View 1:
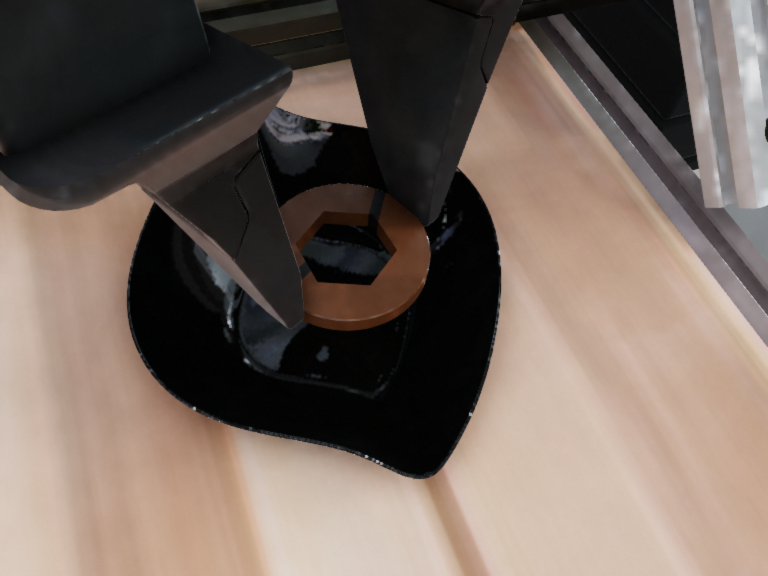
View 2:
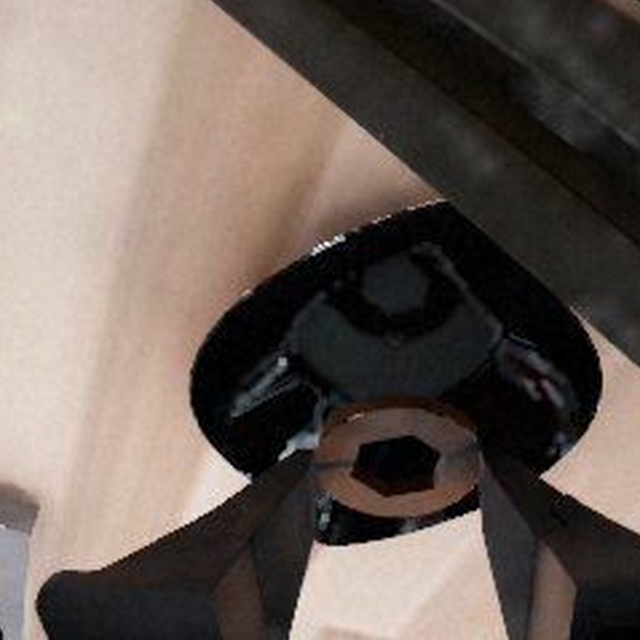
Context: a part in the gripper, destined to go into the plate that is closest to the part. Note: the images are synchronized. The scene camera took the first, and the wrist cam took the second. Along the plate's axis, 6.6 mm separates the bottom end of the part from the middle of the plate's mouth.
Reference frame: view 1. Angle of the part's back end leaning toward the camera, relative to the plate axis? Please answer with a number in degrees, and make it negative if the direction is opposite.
-0.1
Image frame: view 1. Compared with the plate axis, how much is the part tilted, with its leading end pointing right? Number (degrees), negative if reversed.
-0.3
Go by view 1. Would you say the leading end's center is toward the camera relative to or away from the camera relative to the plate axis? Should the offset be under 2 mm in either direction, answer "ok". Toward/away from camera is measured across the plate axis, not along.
toward
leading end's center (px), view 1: (345, 259)
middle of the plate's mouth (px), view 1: (320, 256)
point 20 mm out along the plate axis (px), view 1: (320, 201)
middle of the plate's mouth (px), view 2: (395, 405)
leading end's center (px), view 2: (398, 451)
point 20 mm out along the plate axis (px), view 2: (395, 475)
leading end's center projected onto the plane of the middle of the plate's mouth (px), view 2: (398, 429)
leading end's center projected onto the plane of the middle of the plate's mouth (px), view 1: (345, 275)
